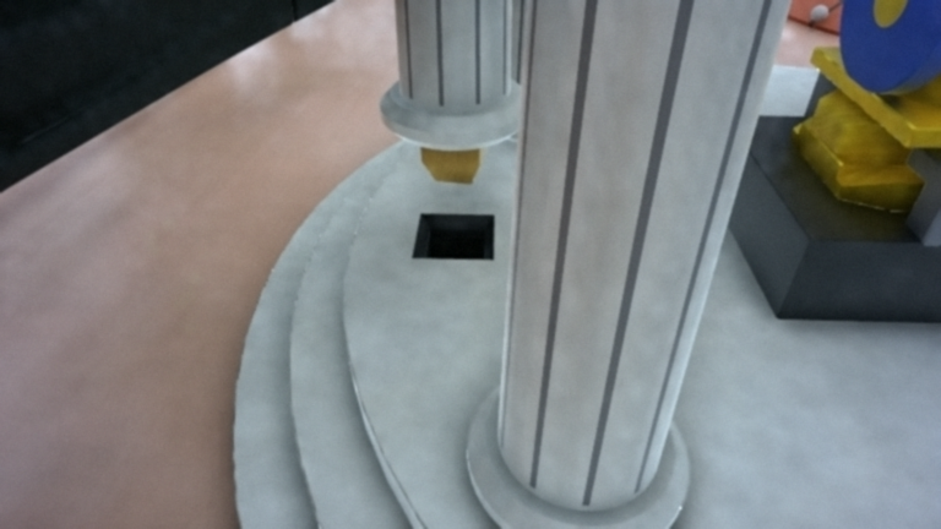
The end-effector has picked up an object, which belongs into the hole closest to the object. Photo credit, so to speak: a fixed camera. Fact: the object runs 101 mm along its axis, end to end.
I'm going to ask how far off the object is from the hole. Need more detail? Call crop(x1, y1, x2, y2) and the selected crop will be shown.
crop(250, 0, 670, 420)
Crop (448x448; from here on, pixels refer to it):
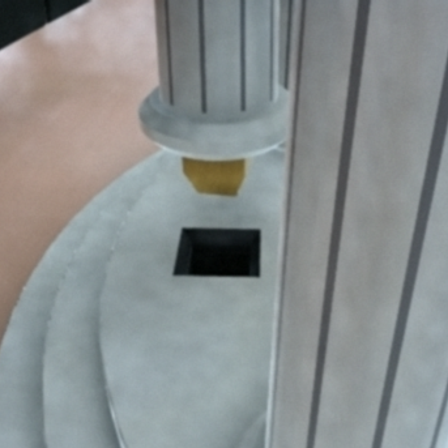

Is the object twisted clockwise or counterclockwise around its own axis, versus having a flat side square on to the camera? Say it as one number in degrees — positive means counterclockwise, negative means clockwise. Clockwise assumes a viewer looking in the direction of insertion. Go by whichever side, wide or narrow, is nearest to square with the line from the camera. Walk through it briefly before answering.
Across its lower end, its midline runs from [198, 184] to [243, 188]
Square to the camera, that would run from [198, 186] to [243, 185]
So it's rolled about 13° clockwise
Final answer: -13

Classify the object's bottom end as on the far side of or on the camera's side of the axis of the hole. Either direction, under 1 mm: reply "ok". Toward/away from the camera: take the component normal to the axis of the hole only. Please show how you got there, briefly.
Lower end at [220, 186], hole at [218, 251]
Gap along the axis ≈ 9.8 mm
Pushed straight in, it lands at [221, 231]
Its miss has a component of 19.6 px away from the camera
Scale that way ≈ 3.02 px/mm
Offset = 19.6 / 3.02 = 6.5 mm
Final answer: far side

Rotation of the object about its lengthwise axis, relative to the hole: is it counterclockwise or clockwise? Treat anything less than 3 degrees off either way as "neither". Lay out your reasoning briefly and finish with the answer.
Across its lower end, its midline runs from [198, 184] to [243, 188]
Matched to the hole, that would run from [198, 185] to [243, 186]
So it's rolled about 9° clockwise
Final answer: clockwise

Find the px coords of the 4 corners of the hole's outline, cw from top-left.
[184, 228], [258, 230], [257, 275], [175, 273]

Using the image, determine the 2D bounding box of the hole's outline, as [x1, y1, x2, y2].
[175, 228, 258, 275]

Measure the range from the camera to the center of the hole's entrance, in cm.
11.7 cm

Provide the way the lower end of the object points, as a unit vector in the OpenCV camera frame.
[0.01, 0.79, 0.61]

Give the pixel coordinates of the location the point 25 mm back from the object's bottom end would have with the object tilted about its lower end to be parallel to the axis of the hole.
[217, 46]
